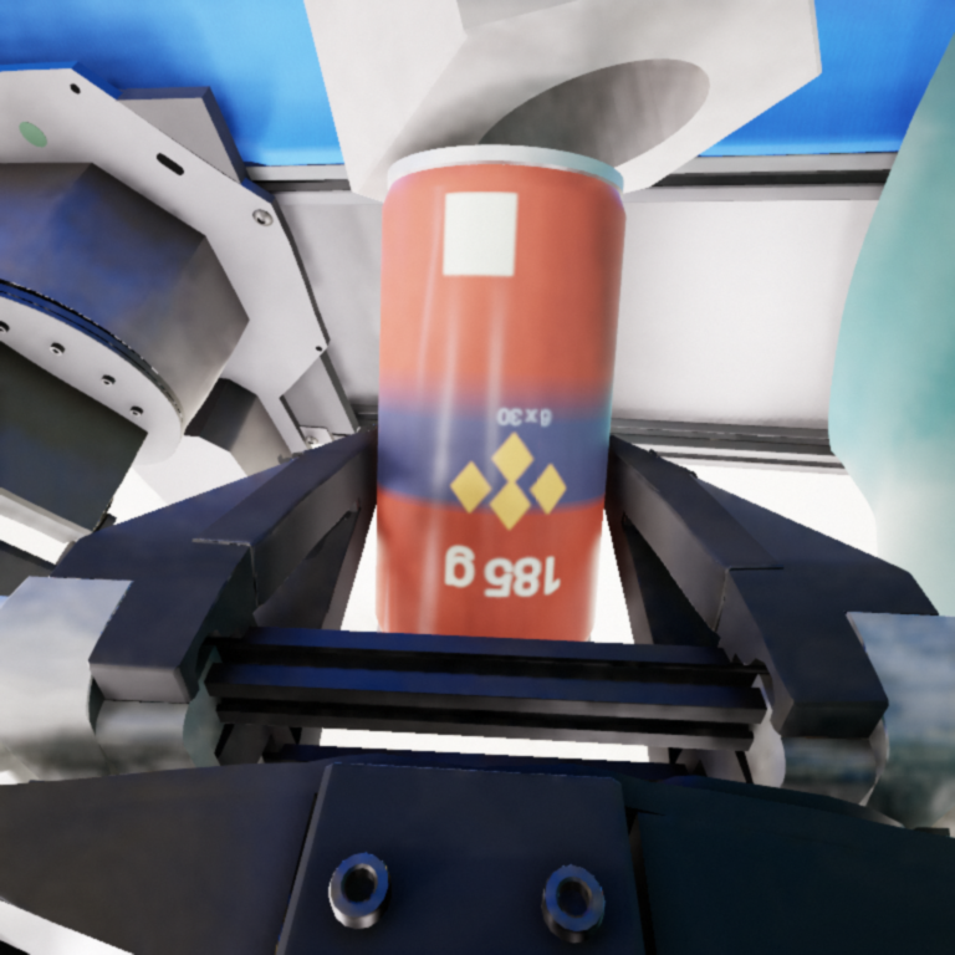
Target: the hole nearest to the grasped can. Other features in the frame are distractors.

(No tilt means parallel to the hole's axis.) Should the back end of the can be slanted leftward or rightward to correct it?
It should be slanted rightward.
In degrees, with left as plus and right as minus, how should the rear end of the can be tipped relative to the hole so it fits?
-17°
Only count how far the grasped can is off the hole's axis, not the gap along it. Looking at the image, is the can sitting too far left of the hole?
Yes
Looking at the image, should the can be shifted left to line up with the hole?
No
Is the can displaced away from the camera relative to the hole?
No
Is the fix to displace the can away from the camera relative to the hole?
Yes
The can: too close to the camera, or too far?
Too close
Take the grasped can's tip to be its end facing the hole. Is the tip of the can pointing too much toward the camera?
Yes
